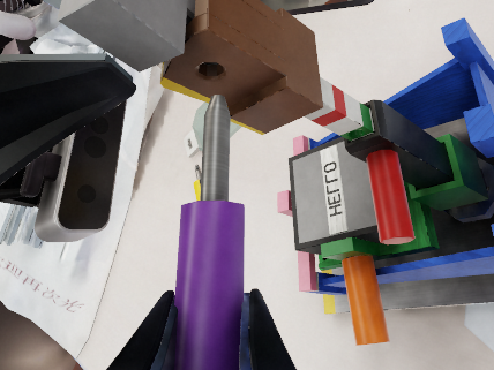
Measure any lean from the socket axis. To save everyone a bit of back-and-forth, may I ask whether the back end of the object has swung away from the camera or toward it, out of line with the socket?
Away
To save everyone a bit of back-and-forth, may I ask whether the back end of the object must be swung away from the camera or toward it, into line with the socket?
Toward
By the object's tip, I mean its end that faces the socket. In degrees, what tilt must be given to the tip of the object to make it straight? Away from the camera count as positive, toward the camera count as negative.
+6°
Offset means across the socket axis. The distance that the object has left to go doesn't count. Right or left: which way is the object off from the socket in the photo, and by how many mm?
Right, 2.3 mm
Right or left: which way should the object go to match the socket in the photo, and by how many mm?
Left, 2.3 mm
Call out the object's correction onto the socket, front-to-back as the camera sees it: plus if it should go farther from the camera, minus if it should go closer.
+4.1 mm
